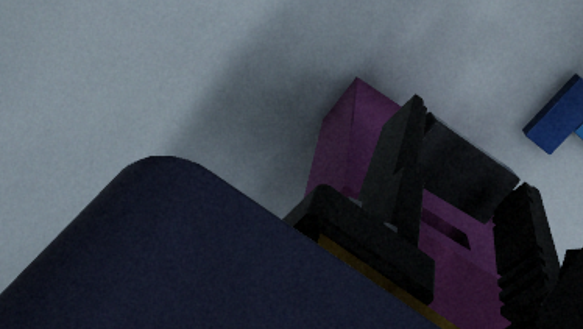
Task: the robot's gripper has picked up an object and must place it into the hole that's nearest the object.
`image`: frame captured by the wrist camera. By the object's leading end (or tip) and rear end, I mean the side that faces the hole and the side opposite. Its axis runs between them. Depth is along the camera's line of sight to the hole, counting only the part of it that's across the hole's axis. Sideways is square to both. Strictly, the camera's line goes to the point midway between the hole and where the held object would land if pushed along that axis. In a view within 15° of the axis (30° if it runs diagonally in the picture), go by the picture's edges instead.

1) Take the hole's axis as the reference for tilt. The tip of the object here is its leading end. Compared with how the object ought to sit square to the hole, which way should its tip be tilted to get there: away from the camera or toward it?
Away from the camera
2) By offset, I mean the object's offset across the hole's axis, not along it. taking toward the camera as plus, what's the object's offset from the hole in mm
+15.1 mm
